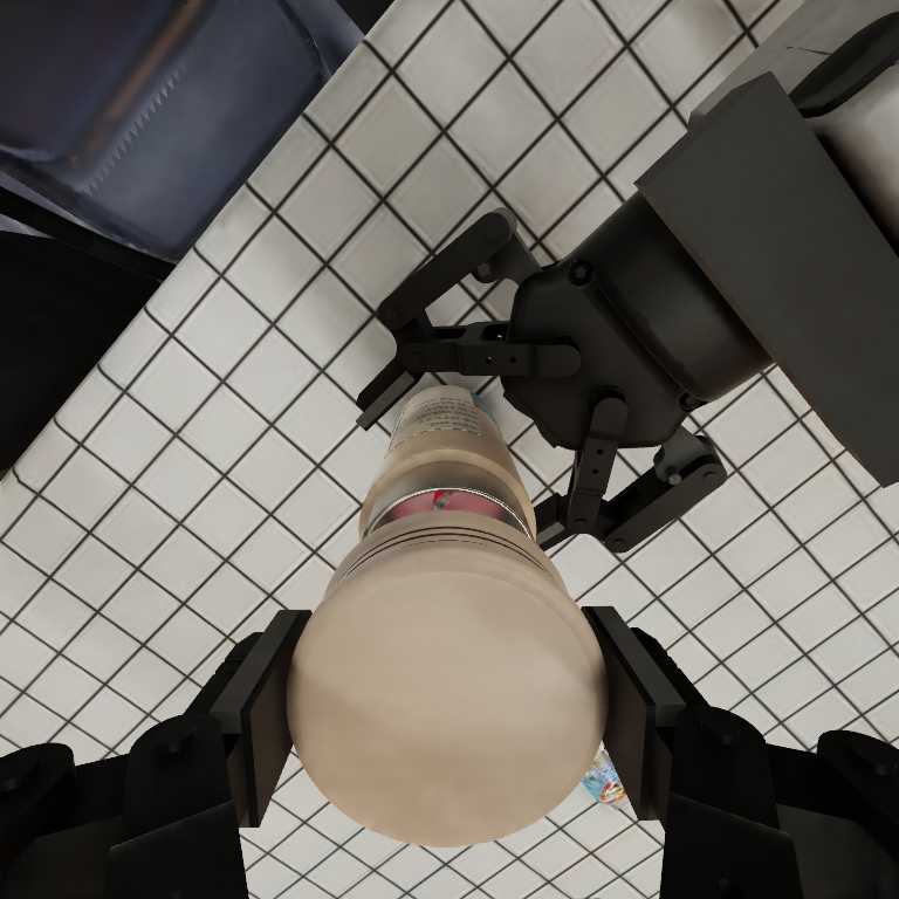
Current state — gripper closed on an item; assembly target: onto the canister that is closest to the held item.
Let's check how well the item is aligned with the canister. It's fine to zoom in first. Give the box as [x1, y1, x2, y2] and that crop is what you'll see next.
[270, 350, 650, 730]
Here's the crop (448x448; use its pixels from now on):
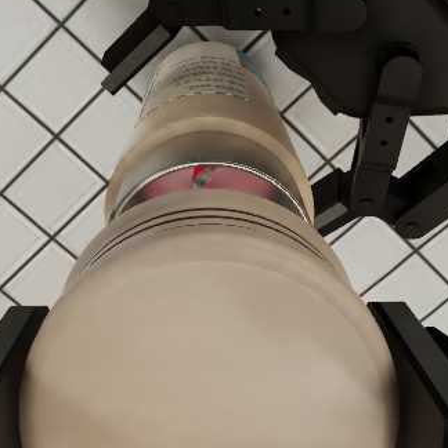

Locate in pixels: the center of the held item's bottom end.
(208, 332)

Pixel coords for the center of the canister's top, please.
(209, 260)

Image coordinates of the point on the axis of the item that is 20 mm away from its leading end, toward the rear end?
(209, 388)

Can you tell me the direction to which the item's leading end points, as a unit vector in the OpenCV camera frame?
[-0.02, -0.15, 0.99]

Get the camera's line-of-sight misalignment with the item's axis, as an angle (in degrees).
29

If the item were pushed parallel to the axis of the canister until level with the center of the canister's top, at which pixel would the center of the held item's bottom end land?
(207, 263)

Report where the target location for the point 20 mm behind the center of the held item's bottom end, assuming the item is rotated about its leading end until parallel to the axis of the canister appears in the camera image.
(208, 400)

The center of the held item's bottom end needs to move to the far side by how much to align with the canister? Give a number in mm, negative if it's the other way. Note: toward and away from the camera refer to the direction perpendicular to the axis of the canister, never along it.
-0.7

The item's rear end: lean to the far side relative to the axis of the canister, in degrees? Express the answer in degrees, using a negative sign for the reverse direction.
-8
